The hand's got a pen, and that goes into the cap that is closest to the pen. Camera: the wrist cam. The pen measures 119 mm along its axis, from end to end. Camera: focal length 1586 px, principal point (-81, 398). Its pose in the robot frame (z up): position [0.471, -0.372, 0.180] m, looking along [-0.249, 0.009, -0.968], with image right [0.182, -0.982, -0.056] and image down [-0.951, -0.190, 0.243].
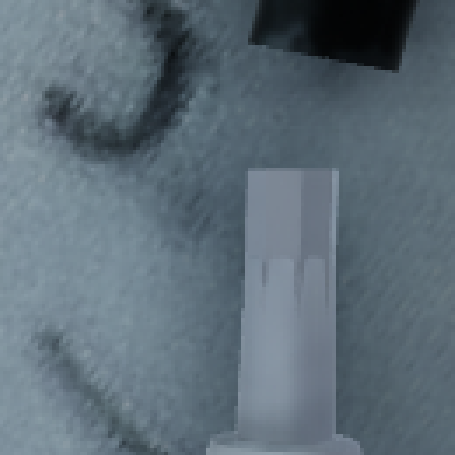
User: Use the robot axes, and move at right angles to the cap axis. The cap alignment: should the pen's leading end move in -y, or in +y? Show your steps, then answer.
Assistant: Move right ≈ 0.2 mm, along [0.00, -0.98, 0.19]
Move away from the camera ≈ 3.5 mm, along [0.00, -0.19, -0.98]
y: 0.2 × -0.98 + 3.5 × -0.19 = -0.9 mm
=> -y
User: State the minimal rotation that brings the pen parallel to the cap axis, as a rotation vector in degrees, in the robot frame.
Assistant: [0, -7, -11]
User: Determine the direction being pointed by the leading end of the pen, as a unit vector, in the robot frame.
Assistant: [0.98, 0.19, -0.11]
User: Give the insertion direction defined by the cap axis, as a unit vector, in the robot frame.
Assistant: [1.00, 0.00, 0.00]
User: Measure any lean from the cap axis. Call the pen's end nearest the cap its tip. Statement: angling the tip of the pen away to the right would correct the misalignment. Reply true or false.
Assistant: true
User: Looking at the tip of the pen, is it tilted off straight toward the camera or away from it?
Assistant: Away
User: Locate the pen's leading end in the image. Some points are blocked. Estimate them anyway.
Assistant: (293, 170)
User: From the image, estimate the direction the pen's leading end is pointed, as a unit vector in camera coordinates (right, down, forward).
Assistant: [0.00, -0.99, -0.13]
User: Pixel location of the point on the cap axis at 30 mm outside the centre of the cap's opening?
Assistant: (252, 343)
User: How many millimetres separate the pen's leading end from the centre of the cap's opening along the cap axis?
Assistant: 11.3 mm
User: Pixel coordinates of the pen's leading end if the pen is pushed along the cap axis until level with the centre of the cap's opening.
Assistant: (320, 57)
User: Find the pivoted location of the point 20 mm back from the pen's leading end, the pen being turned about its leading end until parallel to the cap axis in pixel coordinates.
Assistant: (246, 360)
